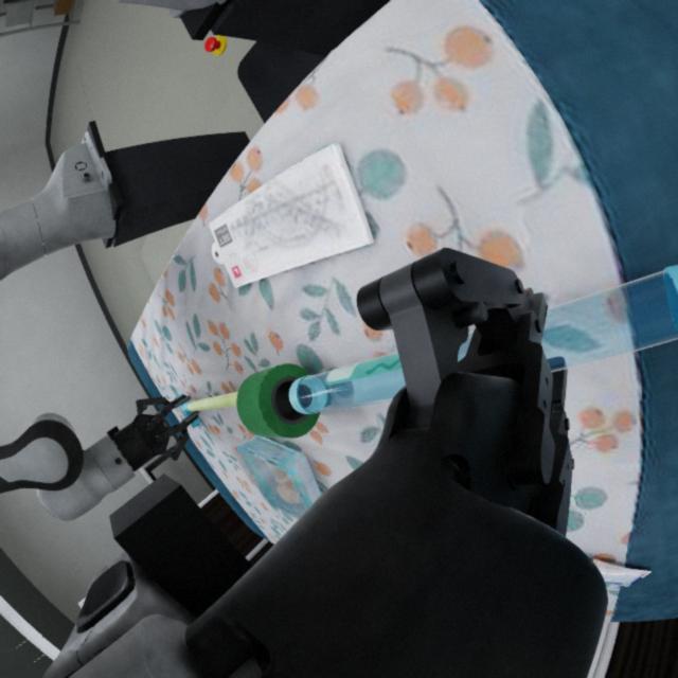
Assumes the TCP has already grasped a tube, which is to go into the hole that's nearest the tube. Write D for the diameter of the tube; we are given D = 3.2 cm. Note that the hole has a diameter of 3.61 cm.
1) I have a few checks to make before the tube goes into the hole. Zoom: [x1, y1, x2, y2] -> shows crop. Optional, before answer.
[220, 300, 430, 510]
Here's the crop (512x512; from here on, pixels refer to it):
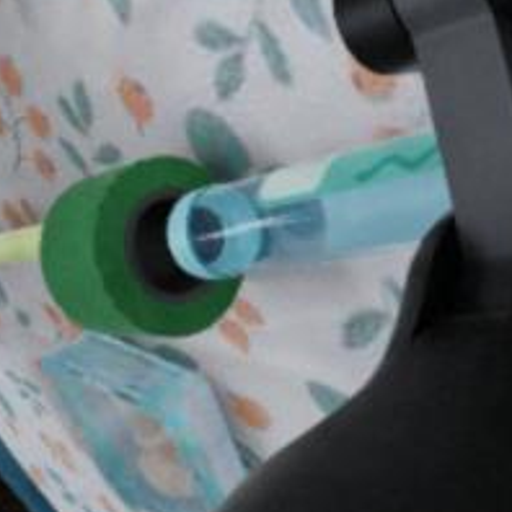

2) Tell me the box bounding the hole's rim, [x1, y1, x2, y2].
[133, 197, 214, 294]

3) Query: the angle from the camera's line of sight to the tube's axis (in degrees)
35.7°

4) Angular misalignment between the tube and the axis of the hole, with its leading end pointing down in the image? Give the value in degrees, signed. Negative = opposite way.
0.7

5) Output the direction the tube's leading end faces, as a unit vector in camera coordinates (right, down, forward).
[-0.66, 0.24, 0.72]

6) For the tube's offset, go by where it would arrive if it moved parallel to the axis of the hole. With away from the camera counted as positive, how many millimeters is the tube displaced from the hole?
-2.2 mm

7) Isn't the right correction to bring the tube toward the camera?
No

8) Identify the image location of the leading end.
(202, 235)

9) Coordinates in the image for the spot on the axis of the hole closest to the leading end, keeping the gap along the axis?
(208, 240)

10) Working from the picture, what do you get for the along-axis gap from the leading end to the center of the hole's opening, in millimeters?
20.8 mm

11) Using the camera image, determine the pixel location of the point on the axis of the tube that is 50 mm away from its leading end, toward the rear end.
(297, 216)

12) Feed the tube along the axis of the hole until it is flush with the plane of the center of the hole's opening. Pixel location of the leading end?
(169, 240)

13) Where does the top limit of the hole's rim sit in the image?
(167, 197)

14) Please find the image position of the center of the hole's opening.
(175, 245)

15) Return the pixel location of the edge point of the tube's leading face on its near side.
(166, 240)
